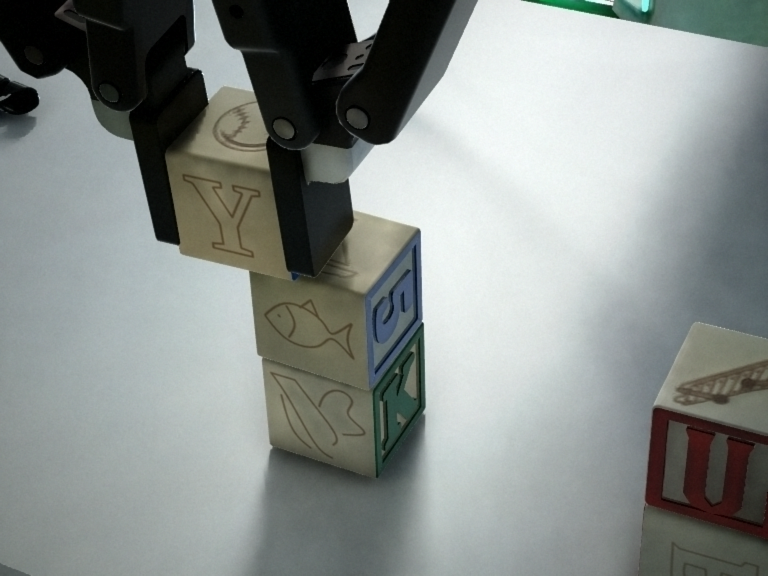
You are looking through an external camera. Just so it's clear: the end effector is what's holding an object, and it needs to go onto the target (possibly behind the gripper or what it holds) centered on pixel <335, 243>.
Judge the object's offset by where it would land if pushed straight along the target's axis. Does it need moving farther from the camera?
No.

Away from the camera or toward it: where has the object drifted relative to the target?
Away from it

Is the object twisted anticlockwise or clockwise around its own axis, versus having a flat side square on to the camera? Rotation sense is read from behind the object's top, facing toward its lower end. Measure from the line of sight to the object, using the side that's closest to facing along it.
clockwise

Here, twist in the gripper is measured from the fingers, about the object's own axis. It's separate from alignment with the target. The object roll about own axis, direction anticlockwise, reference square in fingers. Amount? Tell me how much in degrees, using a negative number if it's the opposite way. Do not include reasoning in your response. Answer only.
0

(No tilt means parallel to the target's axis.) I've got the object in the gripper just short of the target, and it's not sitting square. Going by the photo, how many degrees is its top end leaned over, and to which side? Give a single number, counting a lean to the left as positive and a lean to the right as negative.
3°

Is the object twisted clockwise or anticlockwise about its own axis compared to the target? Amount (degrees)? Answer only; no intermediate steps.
1° anticlockwise
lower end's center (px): (266,234)
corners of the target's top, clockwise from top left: (308,194), (422,225), (364,296), (245,261)
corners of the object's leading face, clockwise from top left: (241,187), (352,211), (293,284), (179,257)
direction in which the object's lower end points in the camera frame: [0.09, 0.78, 0.62]
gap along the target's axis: 2.5 mm
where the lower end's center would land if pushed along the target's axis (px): (267,242)
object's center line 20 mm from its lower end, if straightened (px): (260,163)
